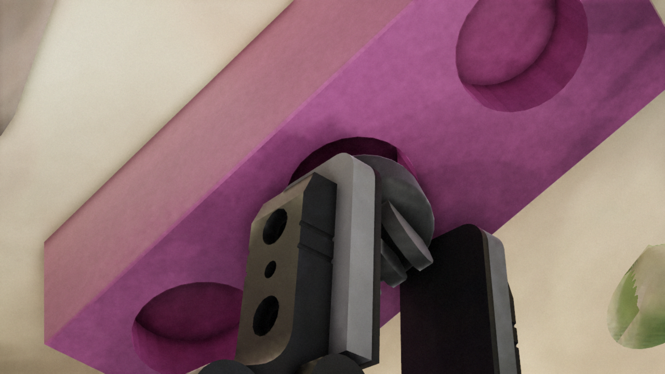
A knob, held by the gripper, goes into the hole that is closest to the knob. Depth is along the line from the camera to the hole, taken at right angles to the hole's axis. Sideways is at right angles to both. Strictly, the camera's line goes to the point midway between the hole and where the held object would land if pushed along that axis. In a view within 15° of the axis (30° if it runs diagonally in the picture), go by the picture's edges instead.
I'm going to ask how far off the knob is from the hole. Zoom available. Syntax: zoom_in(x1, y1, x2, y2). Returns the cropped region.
zoom_in(210, 60, 470, 320)
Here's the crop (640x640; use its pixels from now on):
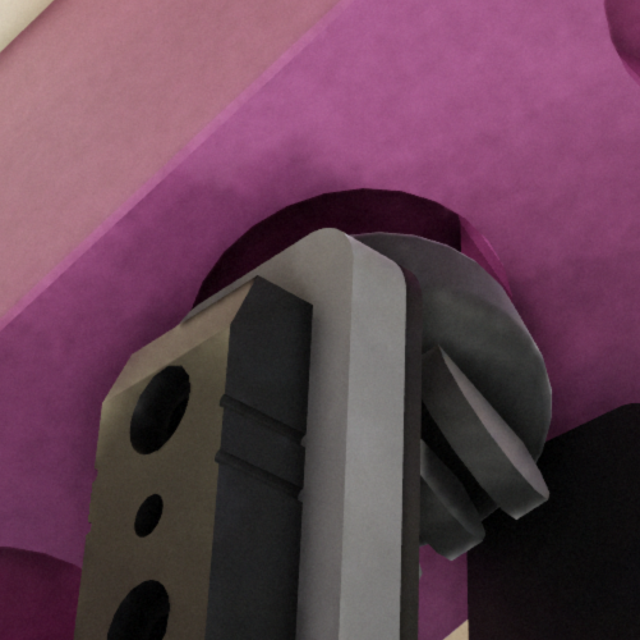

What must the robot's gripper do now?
Swing the knob's tail end 3 degrees to the right, pivoting on its leading end. Shift the knob 2.1 mm nearer to the camera. Then push it straight in.
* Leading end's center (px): (366, 363)
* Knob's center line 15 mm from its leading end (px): (419, 481)
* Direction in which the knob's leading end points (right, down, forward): [-0.25, -0.58, 0.78]
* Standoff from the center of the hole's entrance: 1.3 mm
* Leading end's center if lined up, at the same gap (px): (358, 346)
